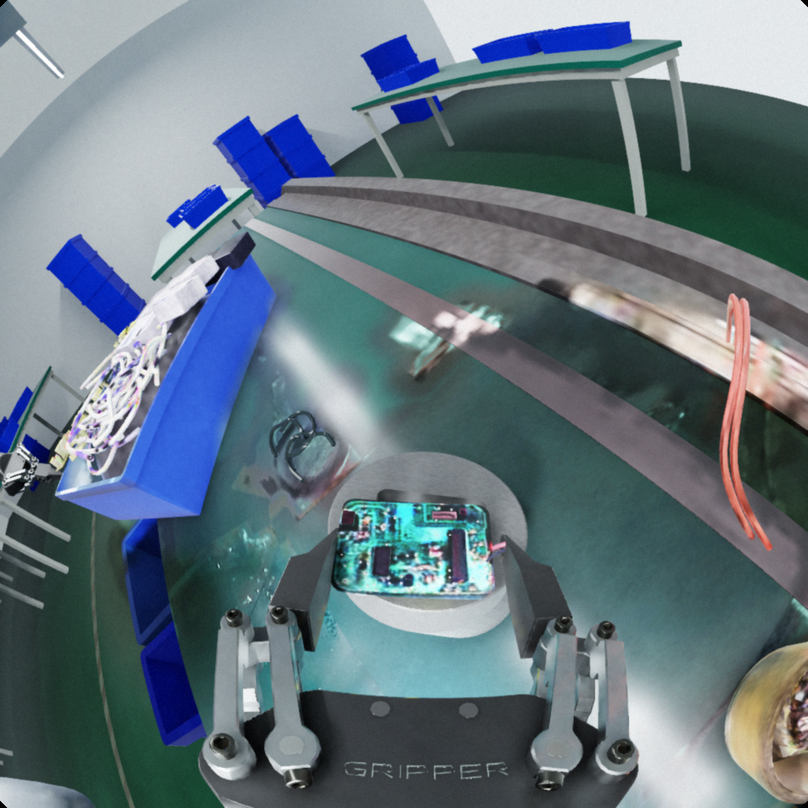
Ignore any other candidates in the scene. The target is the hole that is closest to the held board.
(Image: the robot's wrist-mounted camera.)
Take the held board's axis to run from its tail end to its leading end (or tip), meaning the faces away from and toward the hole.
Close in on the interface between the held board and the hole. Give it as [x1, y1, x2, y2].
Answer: [230, 430, 580, 780]
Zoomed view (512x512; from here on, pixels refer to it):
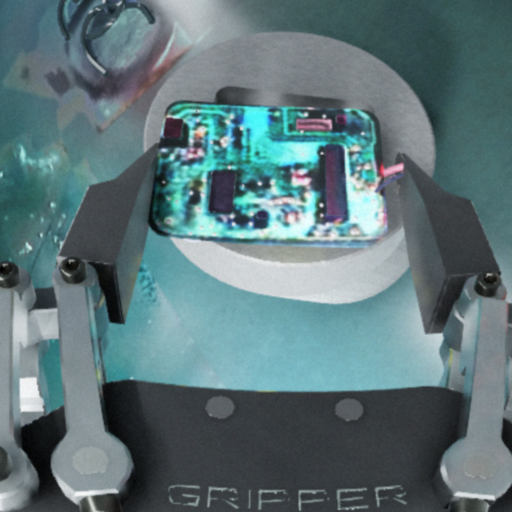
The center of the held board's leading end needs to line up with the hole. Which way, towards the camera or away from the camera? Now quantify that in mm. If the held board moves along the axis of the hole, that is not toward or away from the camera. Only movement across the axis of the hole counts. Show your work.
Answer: Leading end at (270, 204), hole at (291, 130)
Gap along the axis ≈ 7.2 mm
Pushed straight in, it lands at (269, 215)
Its miss has a component of 86.7 px towards the camera
Scale that way ≈ 2.49 px/mm
Offset = 86.7 / 2.49 = 34.8 mm
Answer: Away, 34.8 mm
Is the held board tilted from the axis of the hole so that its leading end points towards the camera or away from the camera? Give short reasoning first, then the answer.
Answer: If it were straight, the held board would be seen about 29° from end-on
It's seen about 23° from end-on
Its tail end leans 29 - 23 = 6° towards the camera, so its leading end points away from the camera
Answer: Away
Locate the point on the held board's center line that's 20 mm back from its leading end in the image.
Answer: (273, 177)
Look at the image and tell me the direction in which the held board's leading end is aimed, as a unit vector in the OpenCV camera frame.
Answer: [-0.02, 0.73, 0.68]
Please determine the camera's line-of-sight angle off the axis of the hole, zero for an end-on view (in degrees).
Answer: 37 degrees
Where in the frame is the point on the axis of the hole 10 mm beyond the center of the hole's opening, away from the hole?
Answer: (294, 113)
